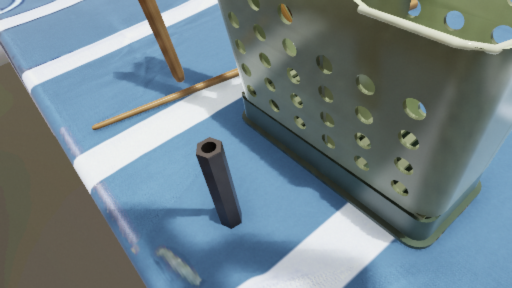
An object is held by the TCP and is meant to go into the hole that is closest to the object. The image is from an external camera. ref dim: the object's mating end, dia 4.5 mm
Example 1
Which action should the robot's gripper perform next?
Tilt the object's tail end 4 degrees to the right and 2 degrees away from the viewer, pivoting on its leading end. Move the object 1.9 mm to the right. Then guide it straight in.
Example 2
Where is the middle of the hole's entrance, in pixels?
(208, 147)
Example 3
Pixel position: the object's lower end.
(181, 80)
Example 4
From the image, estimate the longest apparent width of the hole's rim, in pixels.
16 px
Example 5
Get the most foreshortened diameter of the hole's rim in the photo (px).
11 px
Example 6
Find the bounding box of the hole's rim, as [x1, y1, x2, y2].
[201, 141, 216, 153]
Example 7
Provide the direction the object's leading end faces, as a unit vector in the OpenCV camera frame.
[0.17, 0.63, 0.76]
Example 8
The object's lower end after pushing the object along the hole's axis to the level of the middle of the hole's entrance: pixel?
(204, 149)
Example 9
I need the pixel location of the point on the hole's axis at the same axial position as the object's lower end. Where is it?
(186, 78)
